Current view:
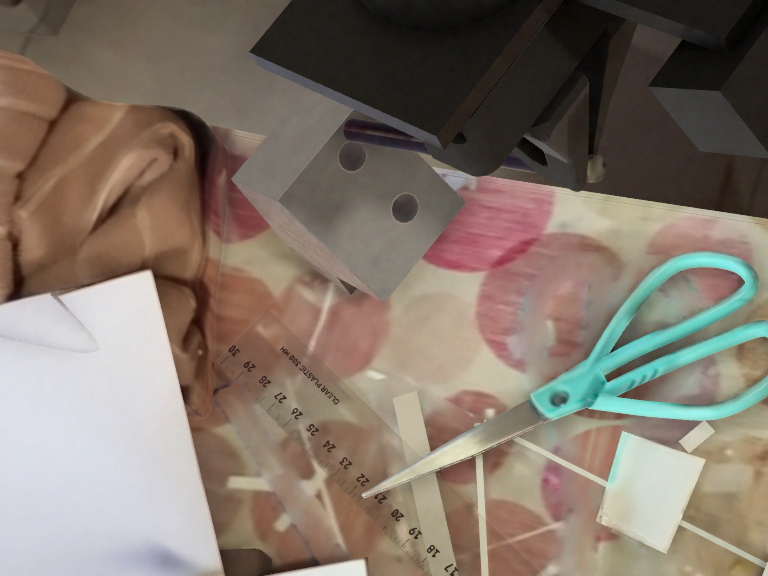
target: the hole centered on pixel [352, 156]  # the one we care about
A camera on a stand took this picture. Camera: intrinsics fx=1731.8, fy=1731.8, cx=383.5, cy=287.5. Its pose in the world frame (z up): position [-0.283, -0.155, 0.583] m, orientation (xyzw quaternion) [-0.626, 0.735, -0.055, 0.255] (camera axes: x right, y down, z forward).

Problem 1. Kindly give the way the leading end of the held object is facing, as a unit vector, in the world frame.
[0.56, 0.68, -0.48]
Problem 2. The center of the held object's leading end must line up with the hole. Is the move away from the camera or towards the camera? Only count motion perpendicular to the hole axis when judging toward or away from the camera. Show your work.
Leading end at (352, 129), hole at (352, 156)
Gap along the axis ≈ 4.8 mm
Pushed straight in, it lands at (346, 127)
Its miss has a component of 15.7 px towards the camera
Scale that way ≈ 2.45 px/mm
Offset = 15.7 / 2.45 = 6.4 mm
Final answer: away
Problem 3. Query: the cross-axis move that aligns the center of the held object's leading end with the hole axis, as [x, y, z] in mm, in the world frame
[-7.3, 1.1, -8.0]
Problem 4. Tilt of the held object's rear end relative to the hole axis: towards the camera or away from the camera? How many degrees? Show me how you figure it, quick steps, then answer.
Leading end at (352, 129)
50 mm back along its center line: (431, 142)
If it were straight, that would be at (419, 154)
The difference has a component of 7.4 px away from the camera
At about 2.59 px/mm, that's 7.4 / 2.59 = 2.9 mm
Its rear end leans asin(2.9 / 50) = 3° that way, so its leading end points towards the camera
Final answer: away, 3 degrees
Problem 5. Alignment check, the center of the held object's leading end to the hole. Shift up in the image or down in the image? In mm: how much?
down, 8.8 mm
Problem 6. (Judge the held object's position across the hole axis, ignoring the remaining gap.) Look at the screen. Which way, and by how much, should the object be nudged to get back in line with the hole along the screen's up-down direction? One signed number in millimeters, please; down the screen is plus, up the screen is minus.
+8.8 mm
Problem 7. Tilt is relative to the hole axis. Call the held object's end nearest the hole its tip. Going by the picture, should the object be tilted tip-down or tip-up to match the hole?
tip-up
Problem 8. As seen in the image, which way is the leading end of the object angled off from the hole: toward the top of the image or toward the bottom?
bottom
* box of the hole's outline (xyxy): [338, 141, 366, 171]
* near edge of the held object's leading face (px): (343, 126)
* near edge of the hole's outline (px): (339, 151)
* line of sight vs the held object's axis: 32 degrees
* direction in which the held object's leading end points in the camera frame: [-0.54, -0.16, 0.83]
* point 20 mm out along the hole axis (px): (377, 166)
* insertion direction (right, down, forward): [-0.46, -0.24, 0.85]
